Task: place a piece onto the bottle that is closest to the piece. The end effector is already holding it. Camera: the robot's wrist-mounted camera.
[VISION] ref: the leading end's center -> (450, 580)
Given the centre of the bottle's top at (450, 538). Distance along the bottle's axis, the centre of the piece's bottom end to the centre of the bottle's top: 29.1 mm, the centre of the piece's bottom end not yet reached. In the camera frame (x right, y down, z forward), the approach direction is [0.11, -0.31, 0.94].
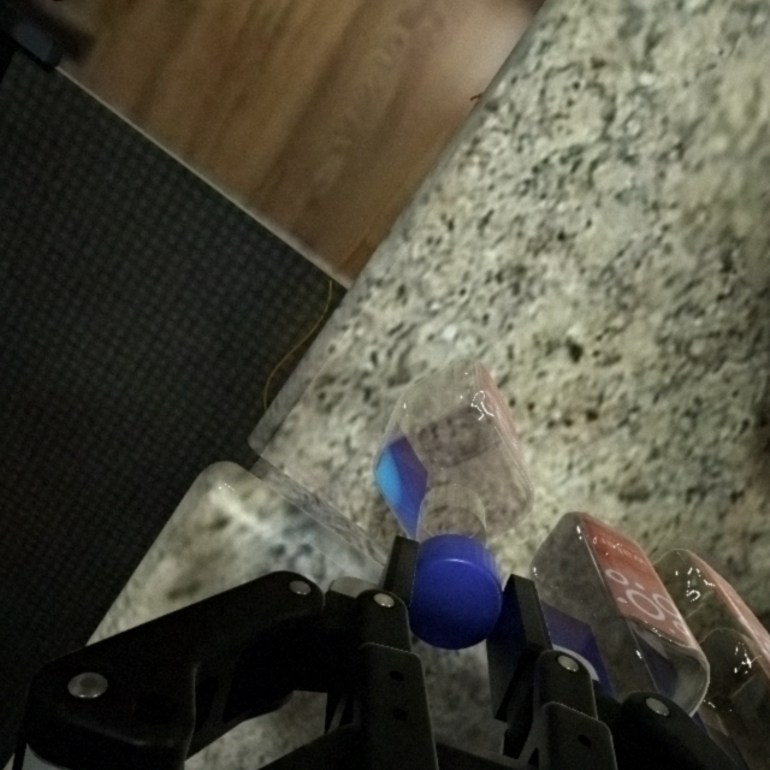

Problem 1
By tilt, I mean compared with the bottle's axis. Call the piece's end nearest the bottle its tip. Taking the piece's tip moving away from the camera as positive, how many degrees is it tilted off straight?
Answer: 7°

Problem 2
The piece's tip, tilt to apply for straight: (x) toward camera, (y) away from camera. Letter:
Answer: x
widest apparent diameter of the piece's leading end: 98 px
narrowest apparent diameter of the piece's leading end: 91 px
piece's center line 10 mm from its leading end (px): (451, 594)
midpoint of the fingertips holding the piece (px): (454, 587)
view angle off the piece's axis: 25°
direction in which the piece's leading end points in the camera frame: [0.09, -0.20, 0.98]
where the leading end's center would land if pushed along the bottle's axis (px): (452, 537)
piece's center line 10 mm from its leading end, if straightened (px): (450, 597)
